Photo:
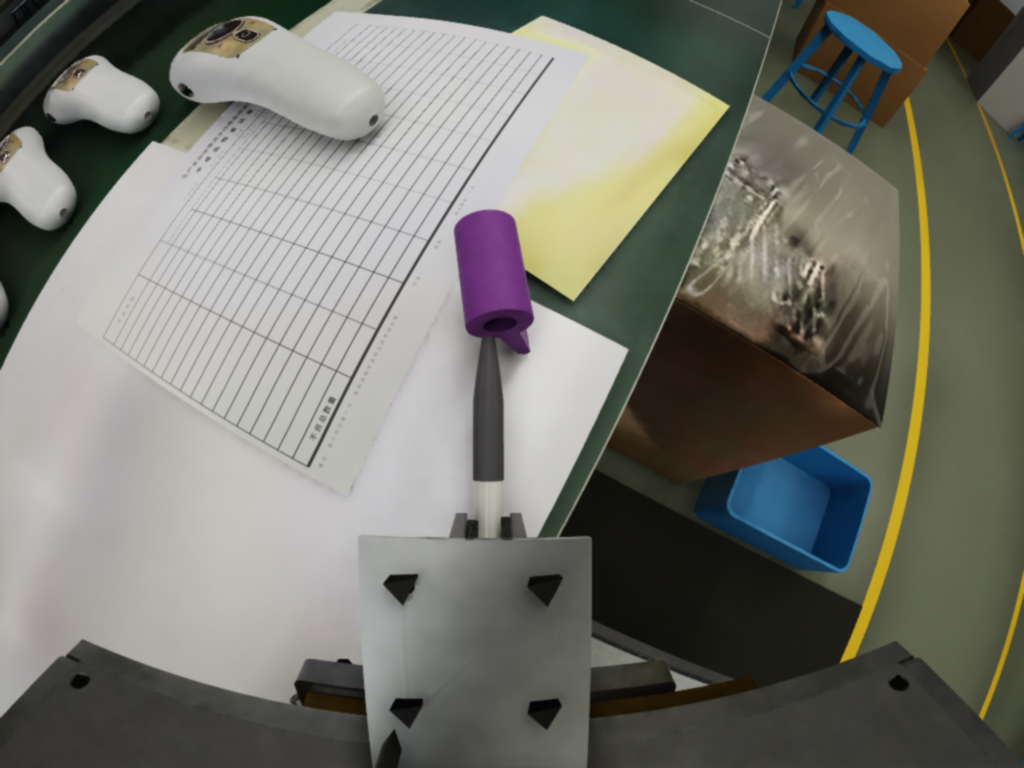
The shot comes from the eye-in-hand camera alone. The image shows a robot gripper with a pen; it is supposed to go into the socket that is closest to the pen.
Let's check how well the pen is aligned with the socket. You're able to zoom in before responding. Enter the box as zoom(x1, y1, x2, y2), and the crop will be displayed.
zoom(410, 260, 600, 450)
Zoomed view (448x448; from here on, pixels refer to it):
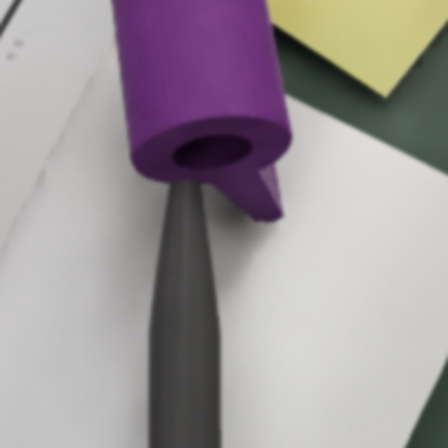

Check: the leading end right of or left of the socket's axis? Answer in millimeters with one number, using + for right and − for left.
-4.6

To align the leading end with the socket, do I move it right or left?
Right

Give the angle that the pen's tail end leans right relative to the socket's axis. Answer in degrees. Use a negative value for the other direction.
-9

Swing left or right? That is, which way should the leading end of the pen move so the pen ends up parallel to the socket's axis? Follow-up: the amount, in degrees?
9 degrees left

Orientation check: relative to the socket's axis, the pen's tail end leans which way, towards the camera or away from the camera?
Away

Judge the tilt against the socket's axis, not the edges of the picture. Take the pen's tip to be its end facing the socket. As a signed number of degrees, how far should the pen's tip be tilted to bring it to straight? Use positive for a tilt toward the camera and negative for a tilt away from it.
-12°

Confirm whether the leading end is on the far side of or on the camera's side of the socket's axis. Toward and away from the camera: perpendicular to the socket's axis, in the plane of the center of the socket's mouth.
Far side
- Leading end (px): (184, 181)
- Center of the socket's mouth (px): (212, 152)
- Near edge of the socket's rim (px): (210, 135)
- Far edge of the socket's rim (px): (214, 168)
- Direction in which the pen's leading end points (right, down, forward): [0.00, -1.00, 0.08]
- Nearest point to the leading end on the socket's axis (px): (215, 172)
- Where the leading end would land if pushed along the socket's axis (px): (181, 161)
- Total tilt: 15 degrees
